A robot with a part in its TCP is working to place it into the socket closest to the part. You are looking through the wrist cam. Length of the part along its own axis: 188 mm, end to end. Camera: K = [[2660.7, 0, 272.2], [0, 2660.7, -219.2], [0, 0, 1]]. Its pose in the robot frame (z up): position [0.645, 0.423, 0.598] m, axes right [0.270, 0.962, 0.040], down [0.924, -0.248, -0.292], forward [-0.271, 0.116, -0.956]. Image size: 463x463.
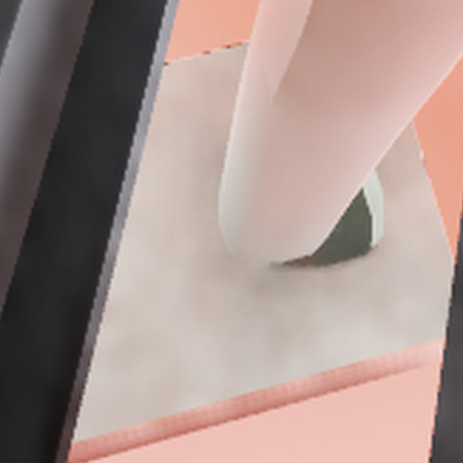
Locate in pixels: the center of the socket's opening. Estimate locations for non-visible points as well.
[313, 205]
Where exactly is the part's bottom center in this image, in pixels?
[273, 215]
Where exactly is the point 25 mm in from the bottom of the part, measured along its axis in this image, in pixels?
[298, 135]
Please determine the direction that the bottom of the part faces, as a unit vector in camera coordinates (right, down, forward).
[-0.07, 0.36, 0.93]
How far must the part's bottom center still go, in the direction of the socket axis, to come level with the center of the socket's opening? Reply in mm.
Can't tell exactly when looking along the axis: about 0 to 19 mm. A side view would settle it.
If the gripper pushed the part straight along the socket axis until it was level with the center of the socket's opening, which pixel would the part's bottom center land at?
[270, 224]
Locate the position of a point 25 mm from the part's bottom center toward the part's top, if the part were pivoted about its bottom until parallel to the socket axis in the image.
[288, 161]
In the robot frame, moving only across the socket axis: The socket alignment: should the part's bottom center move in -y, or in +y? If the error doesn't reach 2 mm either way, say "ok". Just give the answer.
+y
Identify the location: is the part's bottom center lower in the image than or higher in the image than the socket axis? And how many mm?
1.4 mm lower
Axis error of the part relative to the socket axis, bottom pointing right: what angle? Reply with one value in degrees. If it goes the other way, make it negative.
-1.5
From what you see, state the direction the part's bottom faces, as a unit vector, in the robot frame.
[0.06, -0.04, -1.00]
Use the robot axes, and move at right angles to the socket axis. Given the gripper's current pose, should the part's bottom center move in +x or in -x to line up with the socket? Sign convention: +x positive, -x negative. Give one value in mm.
-0.5
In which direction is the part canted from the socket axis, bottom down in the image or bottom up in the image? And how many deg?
3.9° down
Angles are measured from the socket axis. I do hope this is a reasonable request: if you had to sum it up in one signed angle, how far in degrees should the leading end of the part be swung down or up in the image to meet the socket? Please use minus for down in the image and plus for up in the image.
+3.9°
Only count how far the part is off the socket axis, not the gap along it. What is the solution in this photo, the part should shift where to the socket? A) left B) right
B
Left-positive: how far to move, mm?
-3.2 mm
